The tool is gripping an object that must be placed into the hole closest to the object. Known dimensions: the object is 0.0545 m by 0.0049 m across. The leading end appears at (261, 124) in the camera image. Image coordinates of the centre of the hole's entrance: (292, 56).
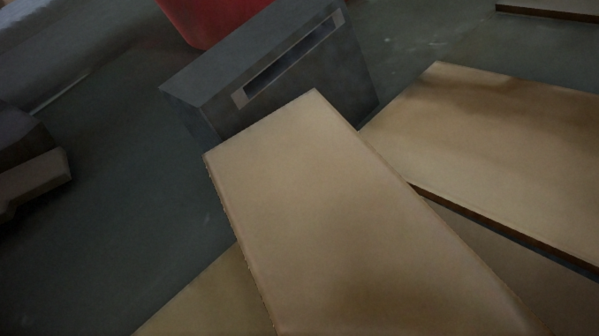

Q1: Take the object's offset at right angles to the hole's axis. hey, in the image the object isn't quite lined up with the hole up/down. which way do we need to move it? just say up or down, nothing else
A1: up
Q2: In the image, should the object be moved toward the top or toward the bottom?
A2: Top
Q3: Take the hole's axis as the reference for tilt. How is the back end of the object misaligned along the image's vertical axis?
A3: Tilted down
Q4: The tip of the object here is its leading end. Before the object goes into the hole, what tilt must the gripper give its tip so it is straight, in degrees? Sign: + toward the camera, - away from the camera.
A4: +11°
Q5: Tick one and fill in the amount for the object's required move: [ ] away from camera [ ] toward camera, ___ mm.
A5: Away from camera, 12.4 mm
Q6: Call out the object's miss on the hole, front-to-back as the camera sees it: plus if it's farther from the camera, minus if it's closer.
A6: -12.4 mm
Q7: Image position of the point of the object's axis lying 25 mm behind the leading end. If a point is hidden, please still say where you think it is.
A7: (281, 155)
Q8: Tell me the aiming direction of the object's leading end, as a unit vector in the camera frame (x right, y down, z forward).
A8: [-0.42, -0.50, 0.76]
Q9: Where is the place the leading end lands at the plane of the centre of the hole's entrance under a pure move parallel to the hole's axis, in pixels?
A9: (246, 117)
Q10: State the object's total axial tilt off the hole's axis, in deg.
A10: 19
